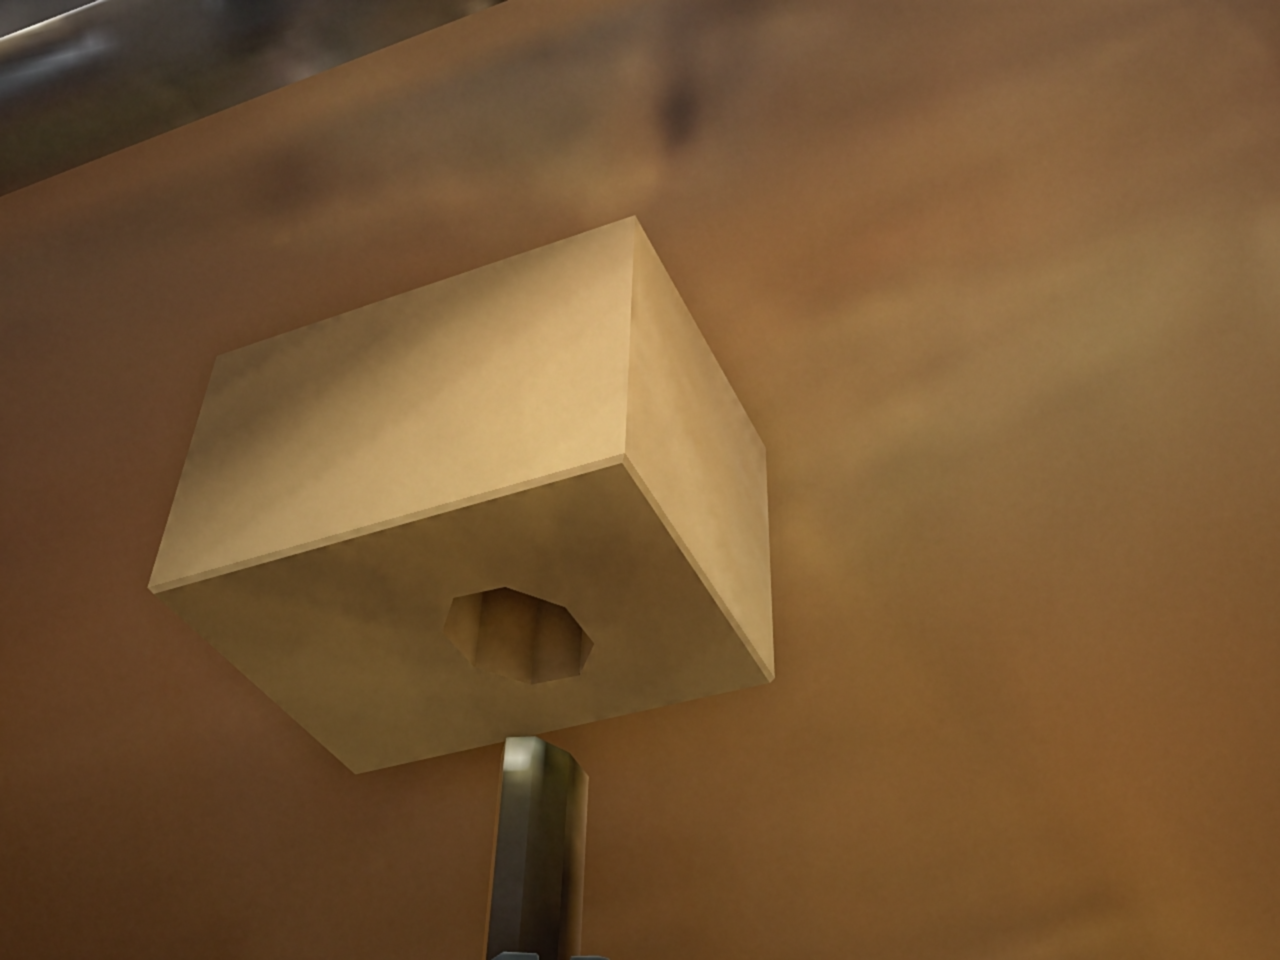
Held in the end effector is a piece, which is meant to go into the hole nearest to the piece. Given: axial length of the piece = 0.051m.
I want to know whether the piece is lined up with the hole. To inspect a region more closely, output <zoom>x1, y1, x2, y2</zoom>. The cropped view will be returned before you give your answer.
<zoom>240, 330, 870, 960</zoom>
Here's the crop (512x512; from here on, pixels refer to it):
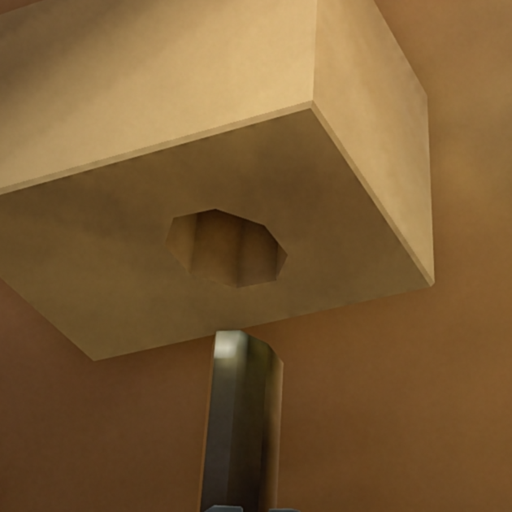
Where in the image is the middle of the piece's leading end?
(248, 349)
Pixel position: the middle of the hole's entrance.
(226, 250)
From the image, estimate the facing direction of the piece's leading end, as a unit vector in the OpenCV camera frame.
[0.02, -0.74, 0.68]
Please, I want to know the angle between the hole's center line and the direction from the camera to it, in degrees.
55.0 degrees
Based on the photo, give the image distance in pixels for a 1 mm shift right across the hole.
9.1
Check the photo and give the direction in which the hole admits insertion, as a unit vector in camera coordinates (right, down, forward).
[0.03, -0.75, 0.66]
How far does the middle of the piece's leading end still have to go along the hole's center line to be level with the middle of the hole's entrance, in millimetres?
12.3 mm
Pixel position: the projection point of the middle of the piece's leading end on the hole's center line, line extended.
(217, 347)
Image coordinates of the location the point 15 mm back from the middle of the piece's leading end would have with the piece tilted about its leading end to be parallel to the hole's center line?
(237, 485)
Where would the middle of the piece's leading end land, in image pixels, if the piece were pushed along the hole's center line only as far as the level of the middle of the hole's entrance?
(255, 252)
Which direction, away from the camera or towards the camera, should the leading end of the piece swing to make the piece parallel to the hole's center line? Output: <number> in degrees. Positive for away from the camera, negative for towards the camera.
-1.4
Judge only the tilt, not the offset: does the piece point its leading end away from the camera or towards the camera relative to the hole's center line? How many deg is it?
away, 1.4 degrees
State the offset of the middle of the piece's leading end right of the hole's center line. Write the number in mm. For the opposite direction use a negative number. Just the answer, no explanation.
3.2
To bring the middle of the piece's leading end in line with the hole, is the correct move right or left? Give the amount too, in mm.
left, 3.2 mm
